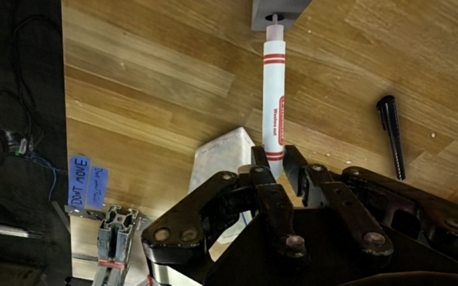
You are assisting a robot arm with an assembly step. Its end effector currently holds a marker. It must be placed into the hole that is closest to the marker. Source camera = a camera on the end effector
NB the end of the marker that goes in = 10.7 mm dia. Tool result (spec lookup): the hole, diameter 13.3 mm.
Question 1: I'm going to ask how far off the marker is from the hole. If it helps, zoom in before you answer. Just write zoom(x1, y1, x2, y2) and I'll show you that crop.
zoom(230, 0, 330, 100)
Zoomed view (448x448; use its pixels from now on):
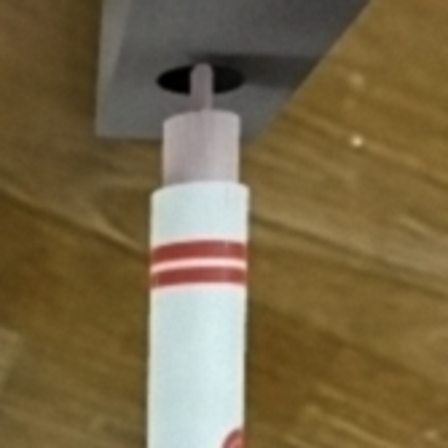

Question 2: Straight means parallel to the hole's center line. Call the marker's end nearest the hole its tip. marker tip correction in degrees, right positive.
4

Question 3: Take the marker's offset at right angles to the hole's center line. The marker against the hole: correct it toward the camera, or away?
away

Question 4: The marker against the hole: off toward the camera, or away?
toward the camera

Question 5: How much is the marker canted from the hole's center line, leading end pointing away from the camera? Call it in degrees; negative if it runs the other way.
-1
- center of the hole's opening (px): [200, 80]
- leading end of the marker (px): [202, 63]
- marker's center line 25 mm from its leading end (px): [198, 246]
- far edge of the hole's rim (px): [199, 95]
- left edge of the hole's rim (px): [155, 81]
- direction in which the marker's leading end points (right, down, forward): [-0.02, -0.98, -0.20]
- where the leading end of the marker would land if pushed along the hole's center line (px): [202, 63]
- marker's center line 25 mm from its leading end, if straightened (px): [187, 245]
